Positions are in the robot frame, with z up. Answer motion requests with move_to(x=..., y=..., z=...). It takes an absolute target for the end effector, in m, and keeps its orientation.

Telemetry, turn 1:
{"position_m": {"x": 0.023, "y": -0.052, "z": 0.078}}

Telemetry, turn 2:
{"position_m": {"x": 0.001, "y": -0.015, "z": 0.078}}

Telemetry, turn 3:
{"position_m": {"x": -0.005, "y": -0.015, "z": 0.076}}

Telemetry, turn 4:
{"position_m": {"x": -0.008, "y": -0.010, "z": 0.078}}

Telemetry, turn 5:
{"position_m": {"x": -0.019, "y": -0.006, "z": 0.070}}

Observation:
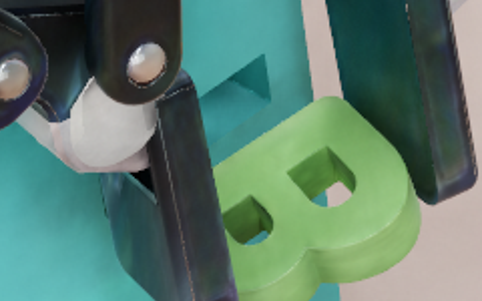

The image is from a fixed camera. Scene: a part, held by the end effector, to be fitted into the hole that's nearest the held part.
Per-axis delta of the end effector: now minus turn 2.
{"x": -0.020, "y": 0.009, "z": -0.008}

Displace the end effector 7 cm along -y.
move_to(x=-0.019, y=-0.076, z=0.070)
